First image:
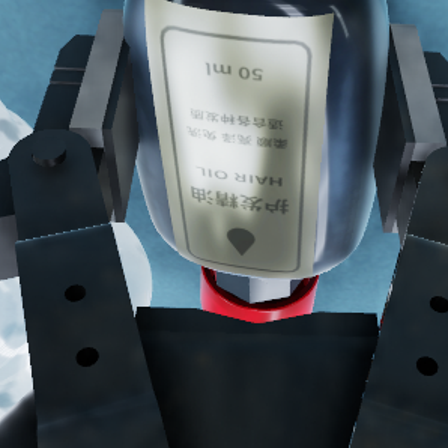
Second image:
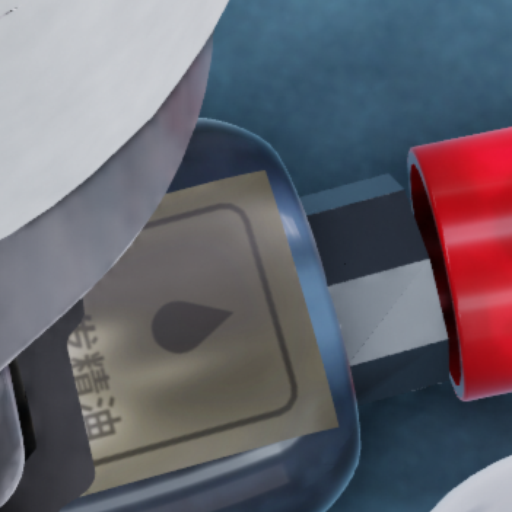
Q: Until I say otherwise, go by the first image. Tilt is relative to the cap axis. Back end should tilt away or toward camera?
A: away

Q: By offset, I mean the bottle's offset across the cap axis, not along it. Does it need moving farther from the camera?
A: Yes.

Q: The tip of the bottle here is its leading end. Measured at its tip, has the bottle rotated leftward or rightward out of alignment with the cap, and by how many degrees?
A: Rightward, 4.2°
